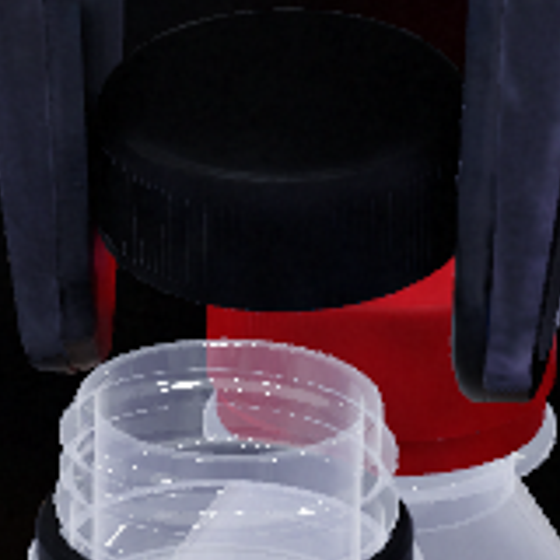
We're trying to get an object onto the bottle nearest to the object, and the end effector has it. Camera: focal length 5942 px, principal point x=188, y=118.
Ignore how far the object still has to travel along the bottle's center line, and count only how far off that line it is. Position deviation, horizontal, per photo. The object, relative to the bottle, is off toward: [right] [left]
Right
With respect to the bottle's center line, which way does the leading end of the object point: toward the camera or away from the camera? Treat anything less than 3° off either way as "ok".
Away
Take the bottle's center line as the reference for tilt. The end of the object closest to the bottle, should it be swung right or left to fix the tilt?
It should be swung left.
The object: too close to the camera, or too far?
Too far
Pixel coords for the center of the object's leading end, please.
x=285, y=216
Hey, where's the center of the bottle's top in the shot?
x=229, y=397
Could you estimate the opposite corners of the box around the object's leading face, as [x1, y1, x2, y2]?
[97, 125, 472, 313]
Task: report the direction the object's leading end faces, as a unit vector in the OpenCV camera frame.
[0.03, 0.87, 0.49]
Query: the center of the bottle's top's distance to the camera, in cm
47.9 cm
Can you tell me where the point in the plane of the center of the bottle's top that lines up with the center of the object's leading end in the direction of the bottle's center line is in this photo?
x=281, y=390
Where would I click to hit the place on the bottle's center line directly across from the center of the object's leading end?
x=232, y=223
